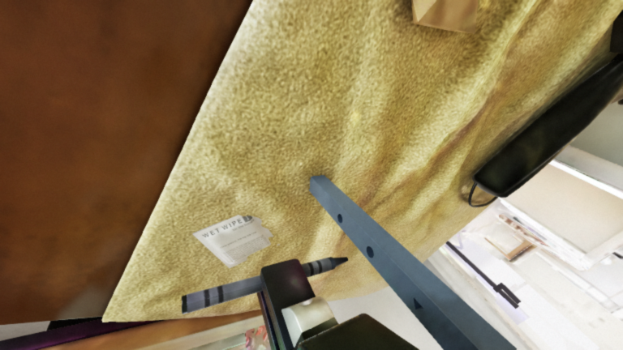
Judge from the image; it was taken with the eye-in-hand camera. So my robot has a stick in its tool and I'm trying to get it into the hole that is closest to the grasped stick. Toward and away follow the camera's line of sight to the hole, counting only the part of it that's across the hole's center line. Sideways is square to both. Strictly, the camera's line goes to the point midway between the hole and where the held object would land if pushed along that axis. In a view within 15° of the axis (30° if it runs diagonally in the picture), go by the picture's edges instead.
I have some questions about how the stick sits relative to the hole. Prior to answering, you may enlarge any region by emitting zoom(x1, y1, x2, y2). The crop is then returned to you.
zoom(300, 200, 400, 300)
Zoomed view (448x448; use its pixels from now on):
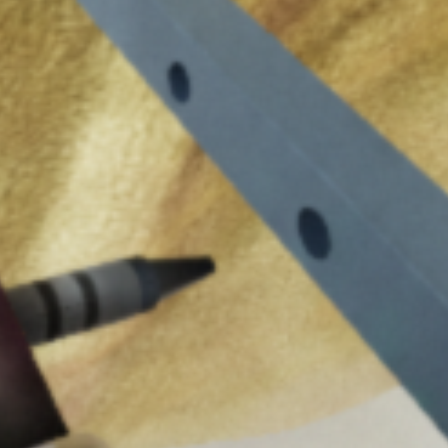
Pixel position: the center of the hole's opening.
(313, 233)
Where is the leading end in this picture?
(212, 264)
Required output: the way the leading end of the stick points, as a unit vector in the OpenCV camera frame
[0.86, -0.03, 0.50]
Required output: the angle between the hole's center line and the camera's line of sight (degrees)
56
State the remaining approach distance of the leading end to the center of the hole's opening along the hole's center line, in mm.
18 mm
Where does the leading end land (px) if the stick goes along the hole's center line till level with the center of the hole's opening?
(314, 234)
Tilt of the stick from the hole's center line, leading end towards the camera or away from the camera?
Away
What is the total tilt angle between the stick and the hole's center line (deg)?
8
